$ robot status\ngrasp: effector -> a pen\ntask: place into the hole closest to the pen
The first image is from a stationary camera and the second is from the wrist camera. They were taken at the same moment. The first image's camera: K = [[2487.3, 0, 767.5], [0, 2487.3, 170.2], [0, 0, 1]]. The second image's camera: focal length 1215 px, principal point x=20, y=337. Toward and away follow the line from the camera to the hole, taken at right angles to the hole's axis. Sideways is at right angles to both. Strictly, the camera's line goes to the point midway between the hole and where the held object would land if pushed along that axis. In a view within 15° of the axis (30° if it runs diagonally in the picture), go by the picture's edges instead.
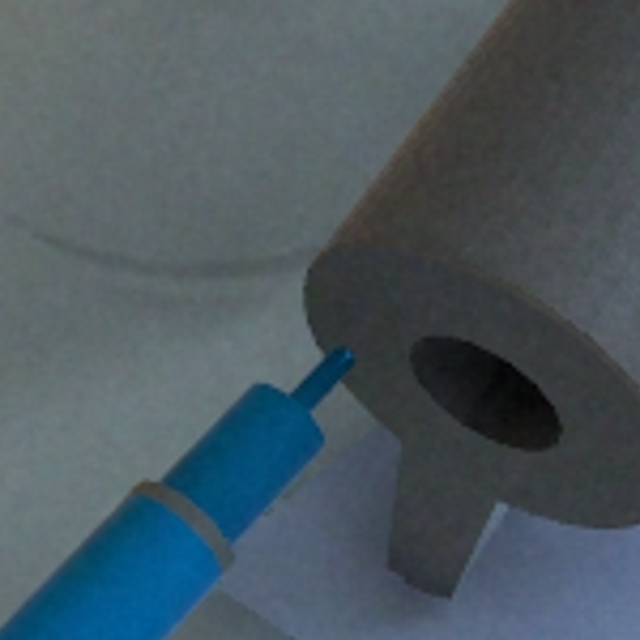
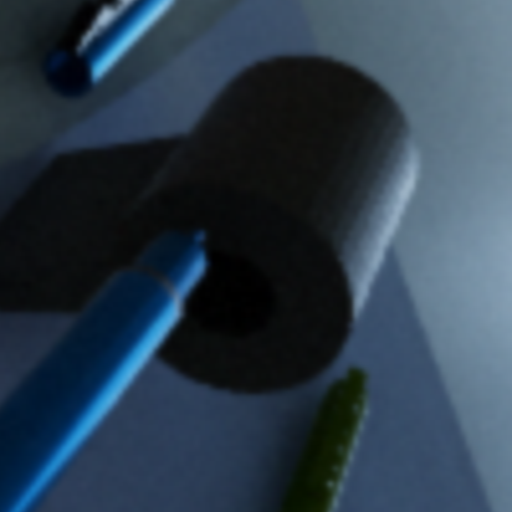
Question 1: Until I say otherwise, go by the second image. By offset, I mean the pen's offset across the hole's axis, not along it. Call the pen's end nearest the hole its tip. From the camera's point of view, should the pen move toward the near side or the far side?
Toward the far side.

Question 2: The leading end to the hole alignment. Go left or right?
Right

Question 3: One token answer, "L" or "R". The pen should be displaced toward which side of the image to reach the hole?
R

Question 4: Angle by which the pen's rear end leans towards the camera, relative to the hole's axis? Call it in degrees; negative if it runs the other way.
6

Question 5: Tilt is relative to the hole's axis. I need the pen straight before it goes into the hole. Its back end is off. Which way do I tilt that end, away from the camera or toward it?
Away from the camera.
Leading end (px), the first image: x=349, y=350
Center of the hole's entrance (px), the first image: x=485, y=394
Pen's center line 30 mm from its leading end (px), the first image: x=133, y=580
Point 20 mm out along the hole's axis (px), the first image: x=372, y=562
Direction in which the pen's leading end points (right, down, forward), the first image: [0.53, -0.63, 0.57]
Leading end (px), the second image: x=197, y=234
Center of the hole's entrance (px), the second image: x=225, y=294
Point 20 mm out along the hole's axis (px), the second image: x=183, y=367
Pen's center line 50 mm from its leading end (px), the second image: x=63, y=399
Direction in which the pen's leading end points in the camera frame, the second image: [0.44, -0.47, 0.76]
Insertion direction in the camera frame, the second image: [0.43, -0.57, 0.70]
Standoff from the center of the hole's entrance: 2.9 mm
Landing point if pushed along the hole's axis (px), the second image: x=203, y=224
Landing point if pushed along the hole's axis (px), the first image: x=365, y=328
